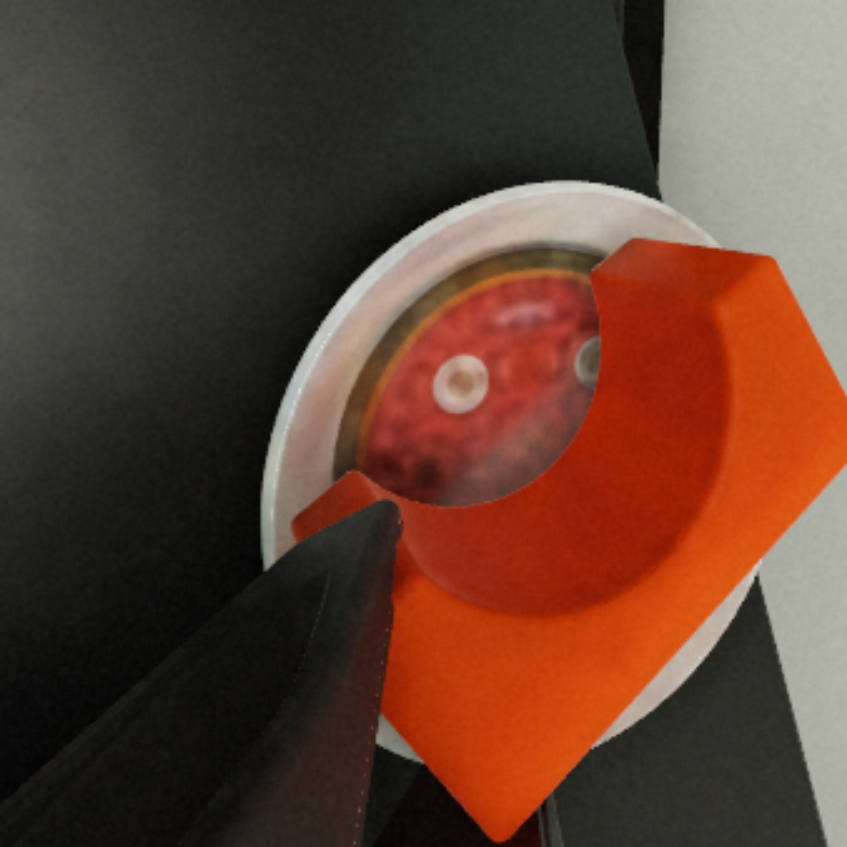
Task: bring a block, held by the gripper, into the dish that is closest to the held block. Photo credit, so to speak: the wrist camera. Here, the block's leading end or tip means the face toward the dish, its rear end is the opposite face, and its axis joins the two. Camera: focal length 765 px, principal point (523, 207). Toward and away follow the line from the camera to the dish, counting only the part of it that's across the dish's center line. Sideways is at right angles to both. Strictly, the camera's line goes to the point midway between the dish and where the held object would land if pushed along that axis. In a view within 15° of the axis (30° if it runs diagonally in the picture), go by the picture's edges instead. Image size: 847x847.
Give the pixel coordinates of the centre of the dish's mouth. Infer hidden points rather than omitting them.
(568, 475)

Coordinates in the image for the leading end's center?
(529, 442)

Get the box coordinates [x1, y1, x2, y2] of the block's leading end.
[283, 232, 719, 676]

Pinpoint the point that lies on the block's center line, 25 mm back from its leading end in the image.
(626, 514)

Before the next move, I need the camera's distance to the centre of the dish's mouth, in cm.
12.0 cm

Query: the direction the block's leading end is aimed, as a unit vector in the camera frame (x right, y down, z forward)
[-0.42, -0.04, 0.91]

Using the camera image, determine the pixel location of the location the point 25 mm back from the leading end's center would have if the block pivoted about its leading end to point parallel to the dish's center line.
(628, 511)

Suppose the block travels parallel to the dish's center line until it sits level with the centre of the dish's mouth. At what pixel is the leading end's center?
(520, 436)

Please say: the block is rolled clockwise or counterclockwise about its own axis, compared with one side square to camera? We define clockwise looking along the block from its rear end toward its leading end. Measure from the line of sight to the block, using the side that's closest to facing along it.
clockwise

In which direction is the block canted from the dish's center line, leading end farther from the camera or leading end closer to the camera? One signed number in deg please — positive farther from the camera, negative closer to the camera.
0.1

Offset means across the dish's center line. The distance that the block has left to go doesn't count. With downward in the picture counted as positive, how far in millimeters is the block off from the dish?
-0.6 mm

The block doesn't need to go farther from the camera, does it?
Yes, it does.

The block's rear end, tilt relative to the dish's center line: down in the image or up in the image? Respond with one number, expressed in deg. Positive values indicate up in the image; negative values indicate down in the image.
-0.9
